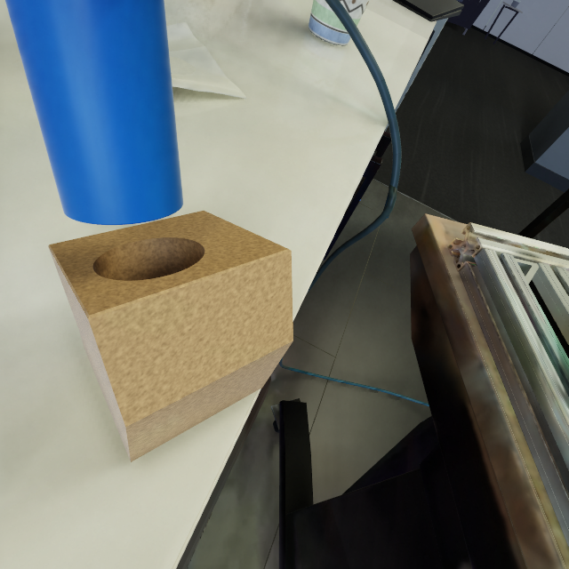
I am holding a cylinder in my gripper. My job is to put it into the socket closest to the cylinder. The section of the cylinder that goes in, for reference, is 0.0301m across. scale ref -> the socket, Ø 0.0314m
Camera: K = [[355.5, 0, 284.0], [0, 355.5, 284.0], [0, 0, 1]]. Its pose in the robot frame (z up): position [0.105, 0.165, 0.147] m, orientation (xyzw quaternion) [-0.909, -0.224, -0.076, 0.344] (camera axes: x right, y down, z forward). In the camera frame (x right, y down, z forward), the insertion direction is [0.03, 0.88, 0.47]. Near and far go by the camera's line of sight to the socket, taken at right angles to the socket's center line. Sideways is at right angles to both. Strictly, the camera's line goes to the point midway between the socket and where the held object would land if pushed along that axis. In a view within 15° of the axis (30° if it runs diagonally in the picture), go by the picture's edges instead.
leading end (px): (126, 205)
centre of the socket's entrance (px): (150, 256)
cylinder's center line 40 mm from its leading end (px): (93, 24)
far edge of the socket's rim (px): (146, 239)
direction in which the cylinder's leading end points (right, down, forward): [-0.05, 0.86, 0.51]
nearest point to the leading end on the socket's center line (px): (139, 204)
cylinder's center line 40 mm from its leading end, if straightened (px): (82, 25)
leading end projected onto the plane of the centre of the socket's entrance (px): (139, 258)
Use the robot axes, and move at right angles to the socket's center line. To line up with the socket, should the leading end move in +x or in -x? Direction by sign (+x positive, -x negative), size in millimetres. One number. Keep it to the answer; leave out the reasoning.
2
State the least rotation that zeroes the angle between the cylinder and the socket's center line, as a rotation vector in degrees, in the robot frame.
[-1, -5, 1]
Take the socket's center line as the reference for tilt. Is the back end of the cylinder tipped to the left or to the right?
right
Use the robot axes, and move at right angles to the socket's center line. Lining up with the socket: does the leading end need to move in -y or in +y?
+y
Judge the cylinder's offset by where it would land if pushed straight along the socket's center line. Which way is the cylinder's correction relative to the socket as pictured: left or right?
Right
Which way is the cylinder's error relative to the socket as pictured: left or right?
Left
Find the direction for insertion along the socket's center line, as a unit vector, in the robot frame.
[0.42, -0.26, -0.87]
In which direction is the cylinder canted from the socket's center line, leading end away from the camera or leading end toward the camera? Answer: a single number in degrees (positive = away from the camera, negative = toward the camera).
4
